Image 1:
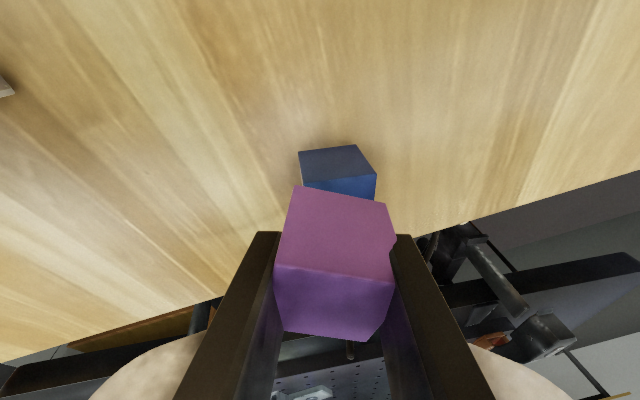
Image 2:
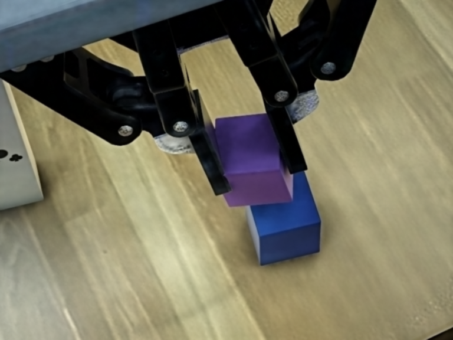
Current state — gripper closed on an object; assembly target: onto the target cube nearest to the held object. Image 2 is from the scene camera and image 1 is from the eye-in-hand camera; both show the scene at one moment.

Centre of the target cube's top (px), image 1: (341, 207)
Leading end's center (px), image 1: (329, 226)
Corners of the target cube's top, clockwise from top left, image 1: (302, 183), (378, 173), (371, 227), (309, 237)
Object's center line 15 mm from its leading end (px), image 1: (329, 268)
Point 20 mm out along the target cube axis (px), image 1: (356, 250)
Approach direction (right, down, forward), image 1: [-0.16, -0.60, 0.78]
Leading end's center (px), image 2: (261, 176)
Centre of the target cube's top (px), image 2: (282, 202)
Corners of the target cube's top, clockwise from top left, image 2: (243, 183), (304, 169), (322, 222), (258, 237)
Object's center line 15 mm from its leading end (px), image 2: (252, 157)
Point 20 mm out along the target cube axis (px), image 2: (281, 176)
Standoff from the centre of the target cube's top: 14 mm
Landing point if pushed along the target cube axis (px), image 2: (262, 194)
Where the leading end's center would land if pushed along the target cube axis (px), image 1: (322, 198)

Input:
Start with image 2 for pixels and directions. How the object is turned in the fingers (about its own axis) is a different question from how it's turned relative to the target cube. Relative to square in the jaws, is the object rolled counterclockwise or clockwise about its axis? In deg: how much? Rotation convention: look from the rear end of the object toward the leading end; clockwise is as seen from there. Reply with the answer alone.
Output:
13° clockwise

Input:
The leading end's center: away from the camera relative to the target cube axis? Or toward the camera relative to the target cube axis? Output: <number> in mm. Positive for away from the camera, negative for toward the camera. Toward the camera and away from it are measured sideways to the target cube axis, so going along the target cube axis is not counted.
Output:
4

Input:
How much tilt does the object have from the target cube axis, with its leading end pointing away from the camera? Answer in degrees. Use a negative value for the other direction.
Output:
2

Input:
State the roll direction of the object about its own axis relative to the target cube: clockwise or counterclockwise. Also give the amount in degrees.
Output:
16° clockwise

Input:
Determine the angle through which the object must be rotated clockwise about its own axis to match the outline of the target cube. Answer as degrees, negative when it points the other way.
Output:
-16

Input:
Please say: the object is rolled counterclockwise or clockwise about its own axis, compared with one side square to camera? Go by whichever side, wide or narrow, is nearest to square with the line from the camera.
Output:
Clockwise

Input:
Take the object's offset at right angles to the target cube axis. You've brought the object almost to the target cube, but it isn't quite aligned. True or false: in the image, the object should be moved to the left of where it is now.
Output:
False

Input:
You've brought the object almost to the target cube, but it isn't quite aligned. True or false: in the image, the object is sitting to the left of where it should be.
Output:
True

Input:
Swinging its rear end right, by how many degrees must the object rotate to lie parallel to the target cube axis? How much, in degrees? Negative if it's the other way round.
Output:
11

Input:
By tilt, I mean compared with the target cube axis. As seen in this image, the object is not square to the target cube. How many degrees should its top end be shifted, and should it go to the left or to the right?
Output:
11 degrees, to the right

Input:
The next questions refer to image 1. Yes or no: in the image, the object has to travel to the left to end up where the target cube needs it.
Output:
No

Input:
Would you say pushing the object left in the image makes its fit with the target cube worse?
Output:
Yes
